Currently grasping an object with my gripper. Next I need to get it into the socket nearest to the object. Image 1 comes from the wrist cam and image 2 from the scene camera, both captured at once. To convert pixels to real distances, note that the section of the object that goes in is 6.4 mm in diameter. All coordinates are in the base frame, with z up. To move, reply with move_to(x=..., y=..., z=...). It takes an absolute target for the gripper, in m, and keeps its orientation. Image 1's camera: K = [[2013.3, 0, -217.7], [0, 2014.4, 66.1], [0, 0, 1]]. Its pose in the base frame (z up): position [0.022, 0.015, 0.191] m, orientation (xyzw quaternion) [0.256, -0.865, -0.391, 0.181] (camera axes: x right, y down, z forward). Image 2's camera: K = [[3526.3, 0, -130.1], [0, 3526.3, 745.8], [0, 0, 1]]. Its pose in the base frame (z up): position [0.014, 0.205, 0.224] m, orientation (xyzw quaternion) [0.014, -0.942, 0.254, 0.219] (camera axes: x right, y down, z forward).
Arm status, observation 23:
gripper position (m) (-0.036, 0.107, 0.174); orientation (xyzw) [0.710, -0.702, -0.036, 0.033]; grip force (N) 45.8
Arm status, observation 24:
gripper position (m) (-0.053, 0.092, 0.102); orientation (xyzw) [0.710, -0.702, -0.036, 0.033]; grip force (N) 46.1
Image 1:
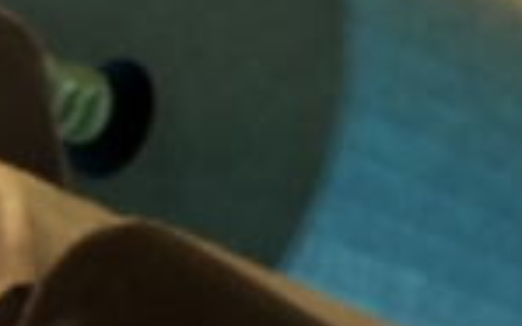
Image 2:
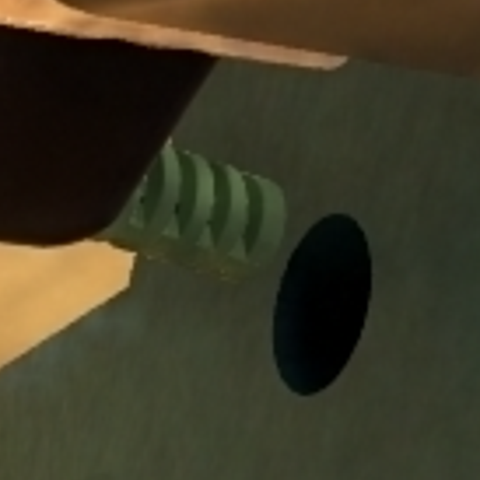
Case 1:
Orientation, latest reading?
[0.710, -0.702, -0.036, 0.033]

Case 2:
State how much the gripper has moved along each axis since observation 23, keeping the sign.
(-0.017, -0.015, -0.072)

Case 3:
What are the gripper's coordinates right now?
(-0.053, 0.092, 0.102)
